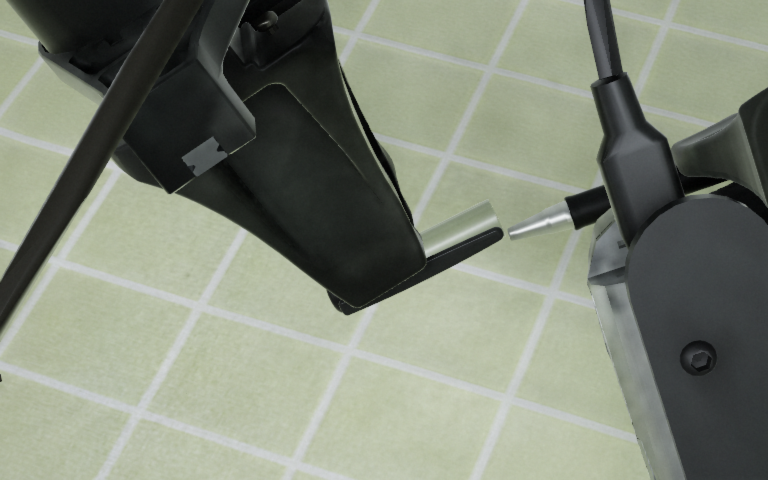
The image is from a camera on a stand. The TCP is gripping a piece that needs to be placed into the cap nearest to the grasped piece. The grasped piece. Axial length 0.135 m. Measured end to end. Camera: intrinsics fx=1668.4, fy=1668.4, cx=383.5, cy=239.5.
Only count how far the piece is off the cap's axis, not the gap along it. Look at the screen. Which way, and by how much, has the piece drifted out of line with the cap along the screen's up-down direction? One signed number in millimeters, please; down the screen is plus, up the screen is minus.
+5.0 mm
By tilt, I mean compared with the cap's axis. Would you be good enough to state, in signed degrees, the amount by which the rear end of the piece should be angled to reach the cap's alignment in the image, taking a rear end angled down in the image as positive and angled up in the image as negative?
-7°
